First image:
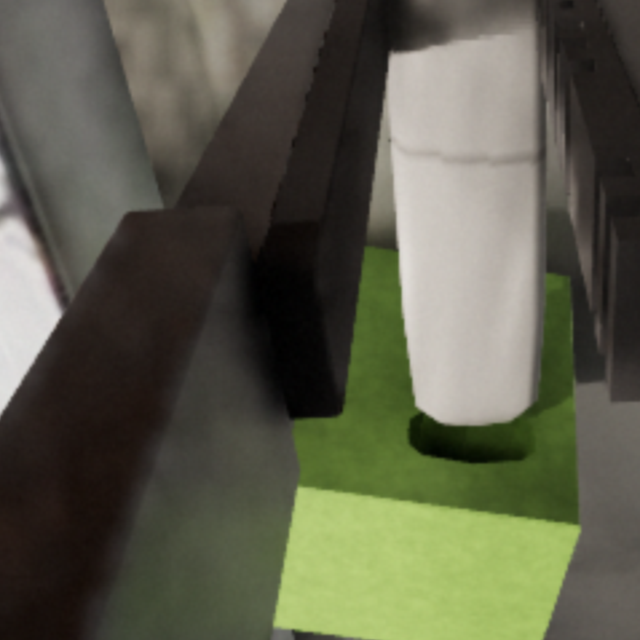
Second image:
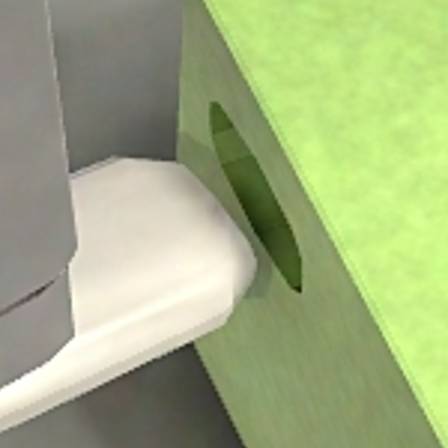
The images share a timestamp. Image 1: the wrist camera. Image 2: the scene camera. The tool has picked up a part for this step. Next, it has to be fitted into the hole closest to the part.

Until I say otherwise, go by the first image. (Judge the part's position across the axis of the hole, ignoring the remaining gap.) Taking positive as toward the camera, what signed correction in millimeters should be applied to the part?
+2 mm
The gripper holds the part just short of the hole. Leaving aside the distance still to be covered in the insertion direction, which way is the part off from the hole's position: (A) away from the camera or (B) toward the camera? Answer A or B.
A
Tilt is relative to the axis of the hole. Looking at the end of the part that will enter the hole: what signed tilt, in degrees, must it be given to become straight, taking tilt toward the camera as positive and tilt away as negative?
7°
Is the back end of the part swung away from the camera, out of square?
No
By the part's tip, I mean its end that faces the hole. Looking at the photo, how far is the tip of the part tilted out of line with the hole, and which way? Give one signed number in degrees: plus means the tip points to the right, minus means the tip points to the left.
7°
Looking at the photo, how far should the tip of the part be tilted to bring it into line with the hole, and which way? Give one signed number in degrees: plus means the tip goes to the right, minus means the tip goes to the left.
-7°
